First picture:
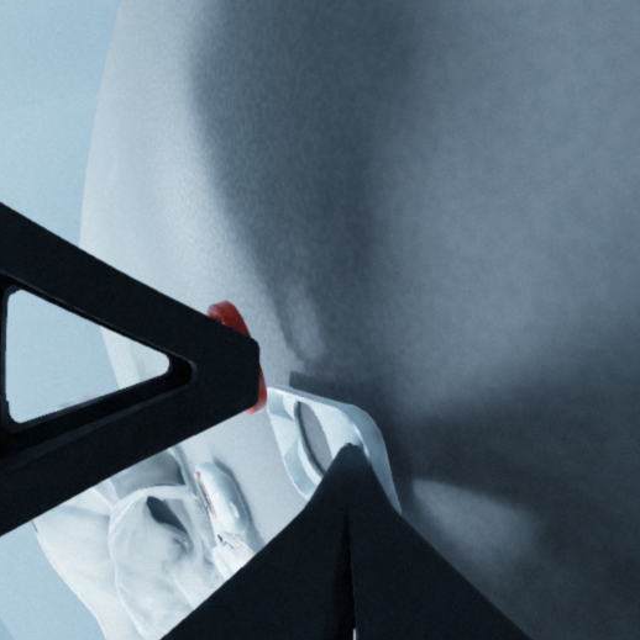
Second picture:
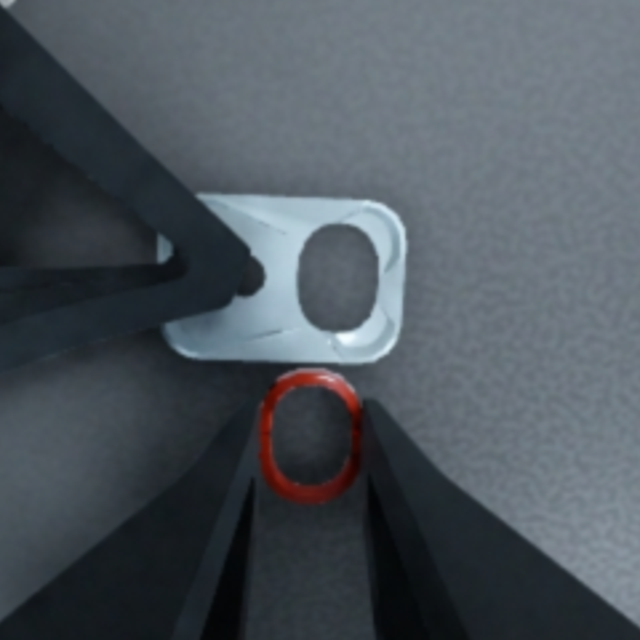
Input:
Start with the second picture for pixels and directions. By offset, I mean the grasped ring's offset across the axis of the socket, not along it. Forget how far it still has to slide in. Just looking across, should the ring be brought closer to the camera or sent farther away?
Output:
closer
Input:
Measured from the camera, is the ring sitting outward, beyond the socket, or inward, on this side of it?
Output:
Outward
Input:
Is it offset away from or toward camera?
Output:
Away
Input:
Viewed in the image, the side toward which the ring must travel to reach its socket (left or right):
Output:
Left
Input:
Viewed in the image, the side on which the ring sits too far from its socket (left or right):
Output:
Right
